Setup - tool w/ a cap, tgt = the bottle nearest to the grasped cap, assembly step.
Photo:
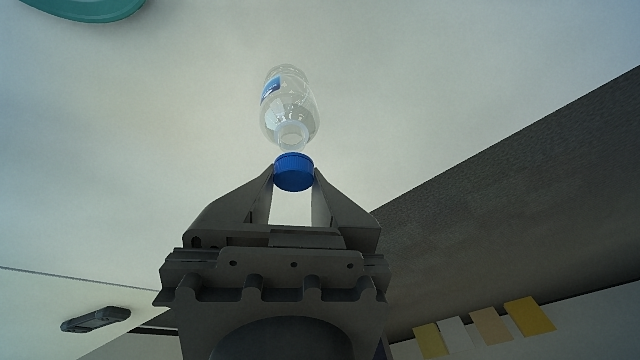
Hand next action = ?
Tilt the cap's rear end 5° to the right and 10° toward the viewer, pivoting on its leading end. Shift the cap 2.2 mm away from the viewer. Then push it straight on.
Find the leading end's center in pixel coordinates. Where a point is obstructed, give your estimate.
x=294, y=165
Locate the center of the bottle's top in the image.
x=292, y=143
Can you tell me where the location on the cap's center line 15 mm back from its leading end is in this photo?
x=293, y=181
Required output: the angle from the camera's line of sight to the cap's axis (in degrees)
51°
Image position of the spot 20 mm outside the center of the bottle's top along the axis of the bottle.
x=293, y=157
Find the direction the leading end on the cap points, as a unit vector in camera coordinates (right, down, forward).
[-0.05, -0.82, 0.58]
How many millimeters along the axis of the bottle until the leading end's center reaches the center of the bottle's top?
32.2 mm
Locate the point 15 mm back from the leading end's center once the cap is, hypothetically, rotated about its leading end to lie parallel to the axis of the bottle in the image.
x=295, y=179
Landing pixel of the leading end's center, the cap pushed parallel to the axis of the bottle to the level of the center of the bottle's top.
x=292, y=141
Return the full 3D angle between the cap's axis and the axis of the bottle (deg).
12°
